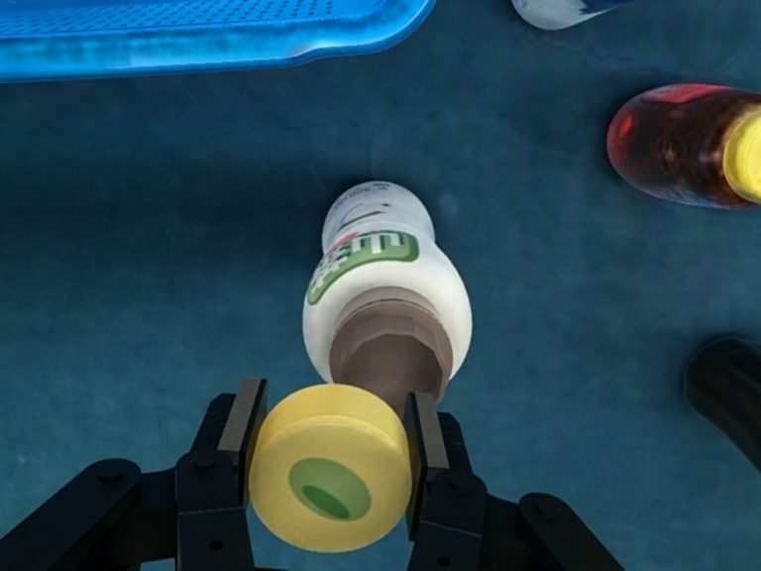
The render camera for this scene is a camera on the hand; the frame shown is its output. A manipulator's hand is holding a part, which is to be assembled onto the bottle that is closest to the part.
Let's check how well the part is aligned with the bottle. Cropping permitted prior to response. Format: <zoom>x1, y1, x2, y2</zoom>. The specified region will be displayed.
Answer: <zoom>130, 210, 490, 570</zoom>
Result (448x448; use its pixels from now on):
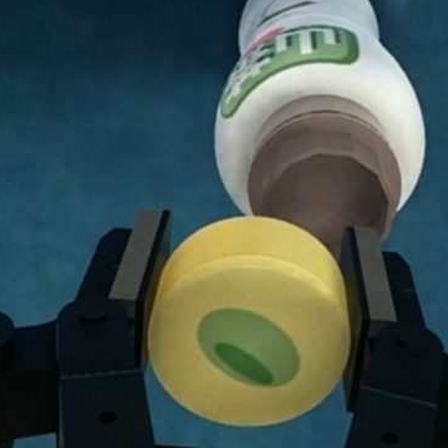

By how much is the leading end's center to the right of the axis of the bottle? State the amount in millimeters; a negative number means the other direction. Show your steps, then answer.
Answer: Leading end at (252, 295), bottle at (326, 211)
Gap along the axis ≈ 34.5 mm
Pushed straight on, it lands at (257, 226)
Its miss has a component of 69.3 px left
Scale that way ≈ 3.93 px/mm
Offset = 69.3 / 3.93 = 17.6 mm
Final answer: -17.6

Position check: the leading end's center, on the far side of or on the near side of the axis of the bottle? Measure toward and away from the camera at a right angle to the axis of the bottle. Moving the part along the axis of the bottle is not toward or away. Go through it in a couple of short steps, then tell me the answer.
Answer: Leading end at (252, 295), bottle at (326, 211)
Gap along the axis ≈ 34.5 mm
Pushed straight on, it lands at (257, 226)
Its miss has a component of 14.3 px to the far side
Scale that way ≈ 3.62 px/mm
Offset = 14.3 / 3.62 = 4.0 mm
Final answer: far side

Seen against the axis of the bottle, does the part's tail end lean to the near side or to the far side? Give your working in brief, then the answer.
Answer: Leading end at (252, 295)
10 mm back along its center line: (250, 323)
If it were straight, that would be at (250, 320)
The difference has a component of 3.3 px to the far side
At about 4.32 px/mm, that's 3.3 / 4.32 = 0.8 mm
Its tail end leans asin(0.8 / 10) = 5° that way, so its leading end points to the near side
Final answer: far side
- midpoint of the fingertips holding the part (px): (254, 266)
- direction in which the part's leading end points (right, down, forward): [-0.03, -0.36, 0.93]
